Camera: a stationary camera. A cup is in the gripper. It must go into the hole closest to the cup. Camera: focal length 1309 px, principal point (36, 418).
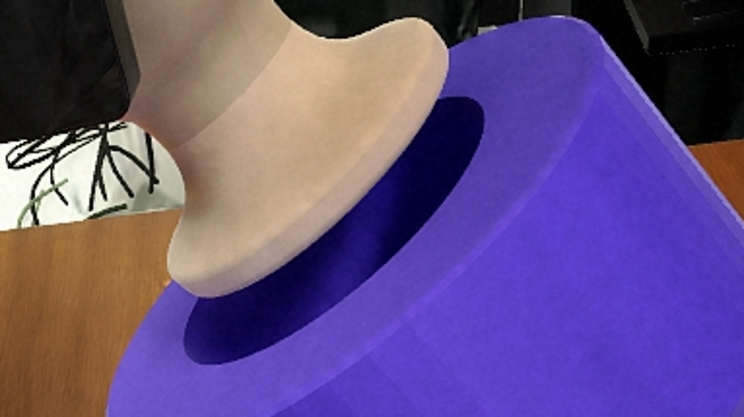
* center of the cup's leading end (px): (313, 173)
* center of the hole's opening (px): (323, 229)
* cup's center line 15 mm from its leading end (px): (227, 86)
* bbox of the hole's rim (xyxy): [183, 96, 484, 365]
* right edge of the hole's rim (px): (474, 98)
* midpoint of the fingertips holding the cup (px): (90, 58)
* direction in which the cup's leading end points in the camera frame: [0.73, 0.63, 0.26]
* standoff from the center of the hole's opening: 4.3 mm
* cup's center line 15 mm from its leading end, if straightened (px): (232, 81)
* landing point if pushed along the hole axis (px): (336, 198)
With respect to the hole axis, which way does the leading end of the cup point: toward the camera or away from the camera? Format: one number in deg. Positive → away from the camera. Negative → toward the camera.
0.5
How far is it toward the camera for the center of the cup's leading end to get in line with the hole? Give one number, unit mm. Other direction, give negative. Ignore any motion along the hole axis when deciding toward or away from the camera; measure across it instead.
5.9
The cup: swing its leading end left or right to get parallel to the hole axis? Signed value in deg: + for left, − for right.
3.1
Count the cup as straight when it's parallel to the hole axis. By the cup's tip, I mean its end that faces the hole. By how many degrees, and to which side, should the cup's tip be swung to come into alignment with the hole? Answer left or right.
3.1 degrees, left
